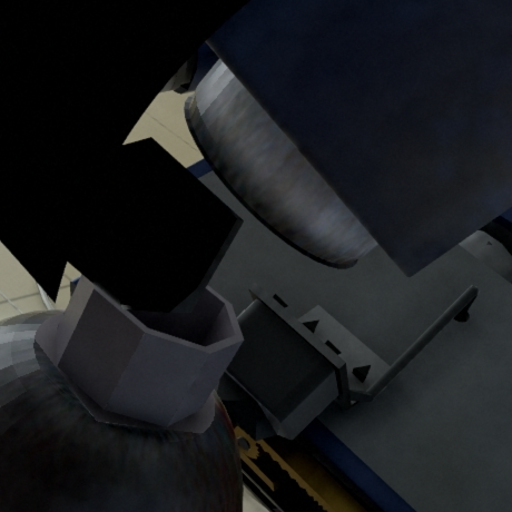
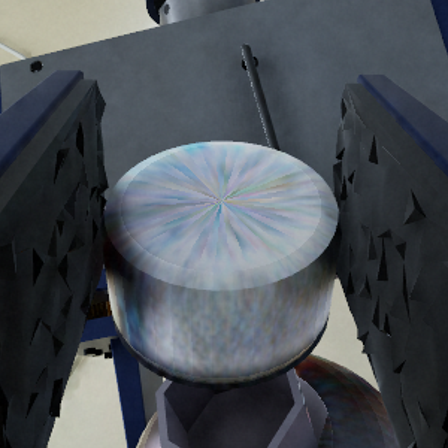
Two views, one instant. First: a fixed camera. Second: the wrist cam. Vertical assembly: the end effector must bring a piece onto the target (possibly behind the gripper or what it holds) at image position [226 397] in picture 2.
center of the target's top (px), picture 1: (168, 296)
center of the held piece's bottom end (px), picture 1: (275, 178)
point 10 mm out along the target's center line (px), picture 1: (197, 242)
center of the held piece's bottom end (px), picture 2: (221, 297)
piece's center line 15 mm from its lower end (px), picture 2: (220, 220)
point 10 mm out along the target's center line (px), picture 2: (211, 365)
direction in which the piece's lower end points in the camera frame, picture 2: [0.00, 0.78, 0.62]
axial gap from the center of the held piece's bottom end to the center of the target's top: 23.9 mm
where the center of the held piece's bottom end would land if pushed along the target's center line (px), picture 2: (254, 383)
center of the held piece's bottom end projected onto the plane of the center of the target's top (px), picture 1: (197, 315)
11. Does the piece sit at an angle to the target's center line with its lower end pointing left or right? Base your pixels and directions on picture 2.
left
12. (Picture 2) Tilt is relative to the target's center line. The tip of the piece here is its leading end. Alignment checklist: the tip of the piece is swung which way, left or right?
left
